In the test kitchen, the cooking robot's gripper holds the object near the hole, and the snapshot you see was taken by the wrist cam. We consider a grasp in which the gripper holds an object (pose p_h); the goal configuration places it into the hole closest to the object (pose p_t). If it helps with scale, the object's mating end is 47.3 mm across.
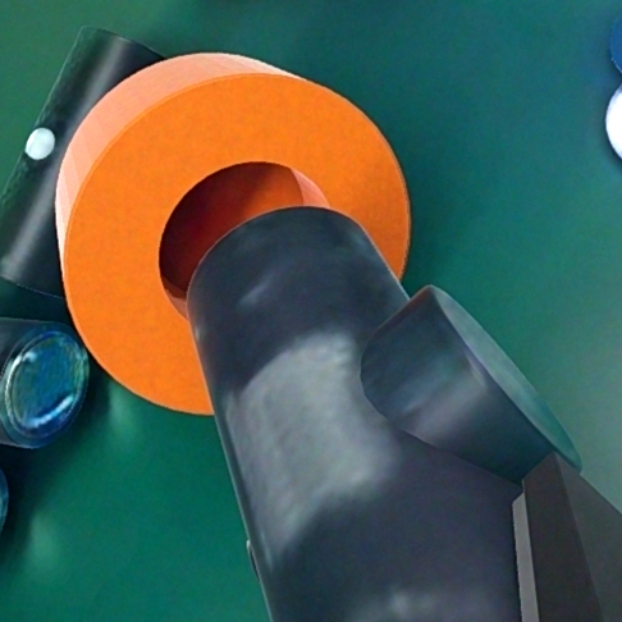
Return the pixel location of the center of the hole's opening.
[251, 251]
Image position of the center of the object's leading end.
[282, 284]
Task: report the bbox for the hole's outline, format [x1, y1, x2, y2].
[158, 161, 336, 336]
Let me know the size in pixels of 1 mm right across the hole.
3.4
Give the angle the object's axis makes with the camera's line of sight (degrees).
44.2°
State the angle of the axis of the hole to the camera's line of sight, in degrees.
26.0°
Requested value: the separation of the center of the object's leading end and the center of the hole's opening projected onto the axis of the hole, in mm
36.2 mm
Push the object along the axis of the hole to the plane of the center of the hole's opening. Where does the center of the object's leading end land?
[243, 235]
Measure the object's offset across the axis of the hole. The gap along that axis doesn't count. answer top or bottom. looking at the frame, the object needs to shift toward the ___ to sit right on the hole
bottom
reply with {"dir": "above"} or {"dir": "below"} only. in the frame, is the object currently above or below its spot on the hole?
{"dir": "above"}
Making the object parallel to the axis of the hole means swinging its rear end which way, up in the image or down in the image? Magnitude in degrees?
up, 17.2°
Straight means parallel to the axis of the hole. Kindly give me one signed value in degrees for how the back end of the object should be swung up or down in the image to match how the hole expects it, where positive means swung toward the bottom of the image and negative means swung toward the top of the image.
-17.2°
